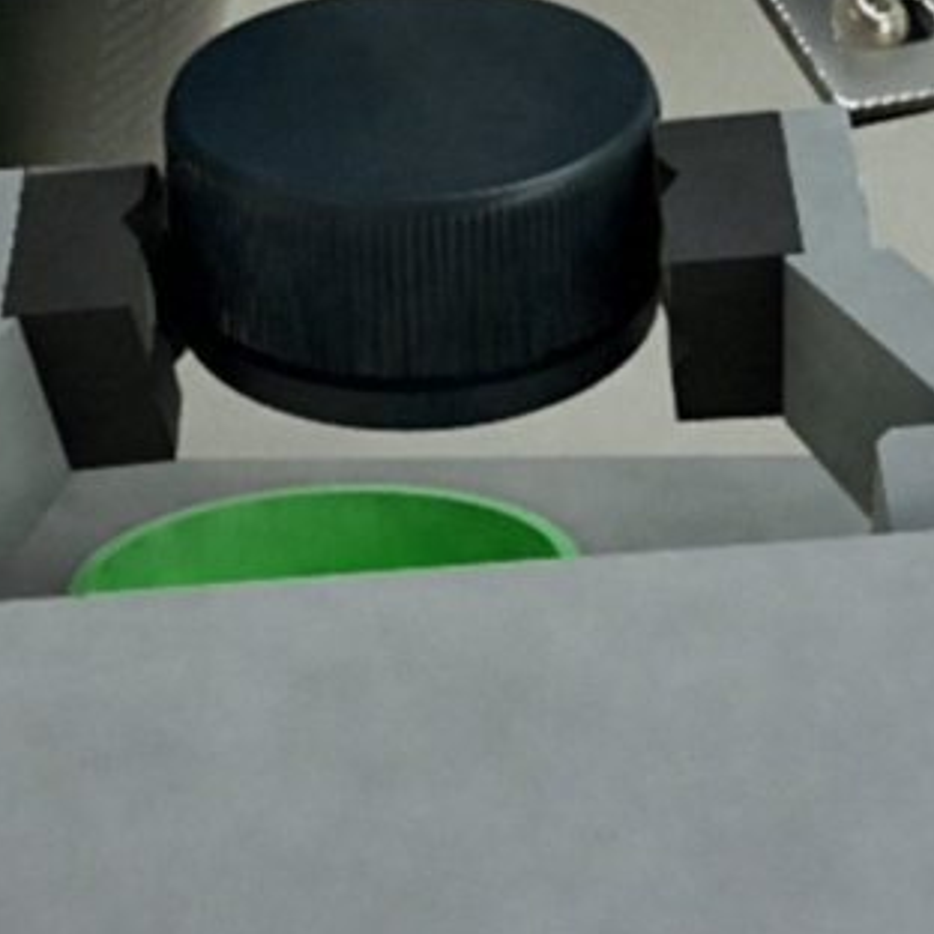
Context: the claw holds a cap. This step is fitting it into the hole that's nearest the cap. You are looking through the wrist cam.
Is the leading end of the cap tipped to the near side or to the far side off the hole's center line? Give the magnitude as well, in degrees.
17 degrees to the far side

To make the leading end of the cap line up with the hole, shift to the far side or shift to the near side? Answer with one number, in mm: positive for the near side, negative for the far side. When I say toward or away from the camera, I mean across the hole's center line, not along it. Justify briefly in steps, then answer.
Leading end at [419, 291], hole at [326, 571]
Gap along the axis ≈ 30.0 mm
Pushed straight in, it lands at [434, 637]
Its miss has a component of 72.3 px to the near side
Scale that way ≈ 4.43 px/mm
Offset = 72.3 / 4.43 = 16.3 mm
=> -16.3
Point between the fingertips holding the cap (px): [411, 186]
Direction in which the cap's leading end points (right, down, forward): [0.02, 0.86, 0.50]
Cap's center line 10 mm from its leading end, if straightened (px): [414, 170]
